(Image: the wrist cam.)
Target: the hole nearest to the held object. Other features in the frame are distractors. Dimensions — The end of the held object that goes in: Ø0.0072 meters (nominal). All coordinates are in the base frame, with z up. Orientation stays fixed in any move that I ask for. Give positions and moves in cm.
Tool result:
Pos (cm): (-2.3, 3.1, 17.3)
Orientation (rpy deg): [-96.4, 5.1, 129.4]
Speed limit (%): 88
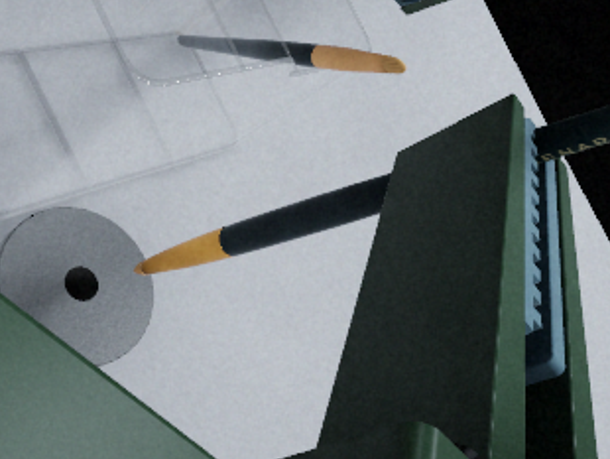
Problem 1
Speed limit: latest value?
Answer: 88%
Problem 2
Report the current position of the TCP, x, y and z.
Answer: (-2.3, 3.1, 17.3)
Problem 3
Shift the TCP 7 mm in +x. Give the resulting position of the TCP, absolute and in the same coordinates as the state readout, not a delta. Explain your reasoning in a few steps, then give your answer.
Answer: Now at (-2.3, 3.1, 17.3)
Move by (0.7, 0.0, 0.0)
x: -2.3 + 0.7 = -1.6
y: 3.1 + 0.0 = 3.1
z: 17.3 + 0.0 = 17.3
=> (-1.6, 3.1, 17.3)
